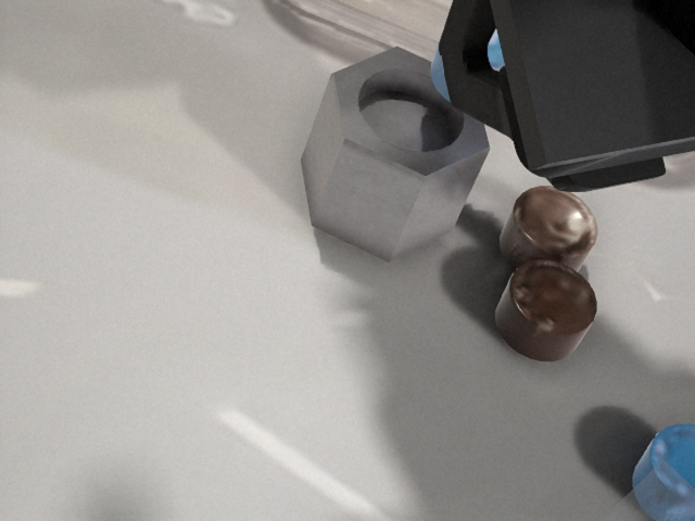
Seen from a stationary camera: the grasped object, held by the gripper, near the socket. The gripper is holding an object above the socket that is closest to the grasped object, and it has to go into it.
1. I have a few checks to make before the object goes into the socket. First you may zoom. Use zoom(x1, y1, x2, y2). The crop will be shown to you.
zoom(315, 0, 695, 380)
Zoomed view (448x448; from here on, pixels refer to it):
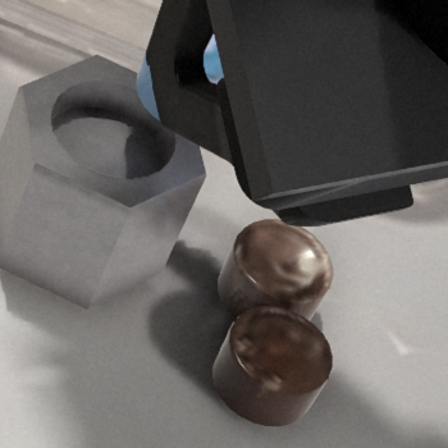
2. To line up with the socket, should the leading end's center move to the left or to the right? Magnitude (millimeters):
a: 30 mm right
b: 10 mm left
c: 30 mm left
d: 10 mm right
b
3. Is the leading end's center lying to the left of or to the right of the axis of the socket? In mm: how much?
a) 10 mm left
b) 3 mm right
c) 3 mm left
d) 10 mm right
d
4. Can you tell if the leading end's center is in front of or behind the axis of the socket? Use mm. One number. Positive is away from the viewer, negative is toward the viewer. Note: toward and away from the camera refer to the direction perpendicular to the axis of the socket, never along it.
10
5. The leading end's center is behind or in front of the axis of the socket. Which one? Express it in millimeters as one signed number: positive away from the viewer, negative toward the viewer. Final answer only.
10
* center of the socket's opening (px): (113, 129)
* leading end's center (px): (186, 96)
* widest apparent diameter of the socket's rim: 130 px
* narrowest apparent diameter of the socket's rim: 91 px
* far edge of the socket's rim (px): (131, 87)
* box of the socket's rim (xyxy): [50, 80, 176, 178]
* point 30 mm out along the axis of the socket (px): (161, 11)
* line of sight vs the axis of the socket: 45°
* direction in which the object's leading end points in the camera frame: [-0.23, 0.61, 0.76]
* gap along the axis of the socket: 5 mm
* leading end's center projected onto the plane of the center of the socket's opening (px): (178, 115)
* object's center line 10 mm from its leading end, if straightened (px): (203, 58)
